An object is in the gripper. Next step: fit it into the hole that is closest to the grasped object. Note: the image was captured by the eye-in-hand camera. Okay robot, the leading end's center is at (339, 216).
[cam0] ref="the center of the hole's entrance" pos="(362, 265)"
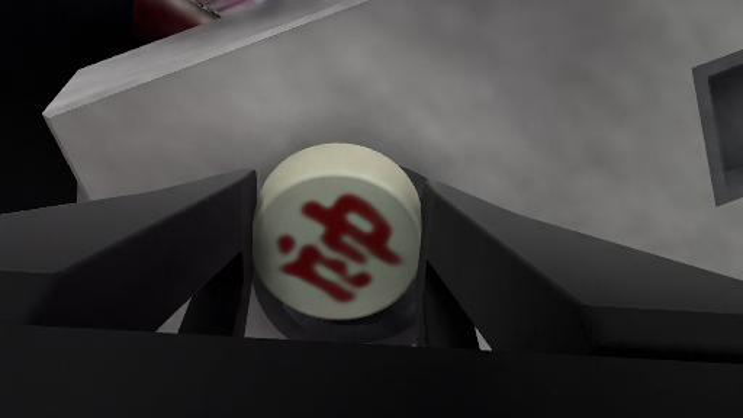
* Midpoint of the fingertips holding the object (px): (338, 214)
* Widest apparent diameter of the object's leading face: 165 px
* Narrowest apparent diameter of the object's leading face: 144 px
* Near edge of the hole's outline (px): (340, 184)
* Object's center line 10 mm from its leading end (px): (337, 249)
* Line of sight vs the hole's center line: 27 degrees
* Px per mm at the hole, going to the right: 5.8
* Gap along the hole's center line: 6.0 mm
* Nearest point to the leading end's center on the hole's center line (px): (366, 281)
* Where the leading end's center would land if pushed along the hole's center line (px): (335, 202)

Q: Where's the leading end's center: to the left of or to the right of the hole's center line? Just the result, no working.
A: Left

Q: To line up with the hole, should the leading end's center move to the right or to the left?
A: Right

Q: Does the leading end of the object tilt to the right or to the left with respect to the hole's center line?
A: Right

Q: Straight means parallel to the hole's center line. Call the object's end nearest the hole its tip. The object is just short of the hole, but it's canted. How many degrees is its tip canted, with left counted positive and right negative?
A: -9°

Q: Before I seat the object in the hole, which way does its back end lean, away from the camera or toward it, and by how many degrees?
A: Away from the camera, by 4 degrees.

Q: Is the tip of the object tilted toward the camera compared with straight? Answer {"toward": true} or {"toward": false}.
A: {"toward": true}

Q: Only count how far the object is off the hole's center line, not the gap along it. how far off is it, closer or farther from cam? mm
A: closer, 12.6 mm
